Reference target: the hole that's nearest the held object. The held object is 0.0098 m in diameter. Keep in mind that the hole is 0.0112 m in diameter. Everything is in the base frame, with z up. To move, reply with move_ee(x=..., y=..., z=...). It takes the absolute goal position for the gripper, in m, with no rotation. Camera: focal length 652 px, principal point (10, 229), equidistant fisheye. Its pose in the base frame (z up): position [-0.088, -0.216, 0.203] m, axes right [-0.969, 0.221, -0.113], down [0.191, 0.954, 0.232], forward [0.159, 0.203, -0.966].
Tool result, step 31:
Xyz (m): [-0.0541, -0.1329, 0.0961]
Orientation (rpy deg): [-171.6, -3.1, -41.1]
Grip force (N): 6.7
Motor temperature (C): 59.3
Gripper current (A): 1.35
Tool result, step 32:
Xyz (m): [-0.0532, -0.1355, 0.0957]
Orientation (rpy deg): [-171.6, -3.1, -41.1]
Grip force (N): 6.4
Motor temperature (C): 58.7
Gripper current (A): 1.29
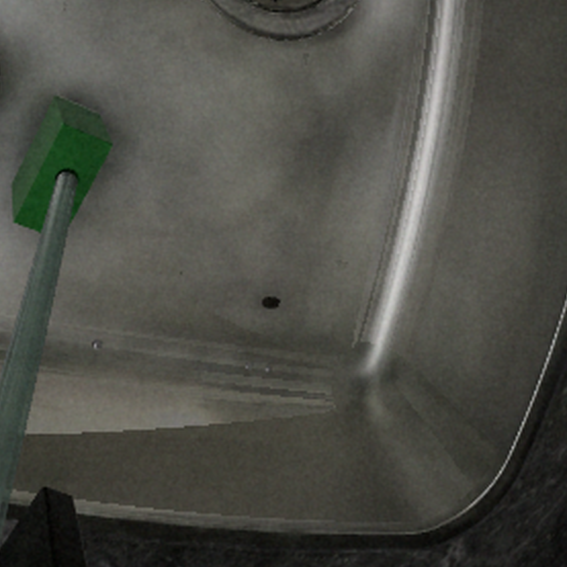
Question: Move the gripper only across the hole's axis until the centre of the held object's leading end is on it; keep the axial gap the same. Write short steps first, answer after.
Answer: Now at [-0.0532, -0.1355, 0.0957]
Move by [-0.0004, 0.0000, 0.0000]
x: -0.0532 - 0.0004 = -0.0536
y: -0.1355 + 0.0000 = -0.1355
z: 0.0957 + 0.0000 = 0.0957
Final answer: move_ee(x=-0.0536, y=-0.1355, z=0.0957)

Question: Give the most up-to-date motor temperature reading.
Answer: 58.7 C
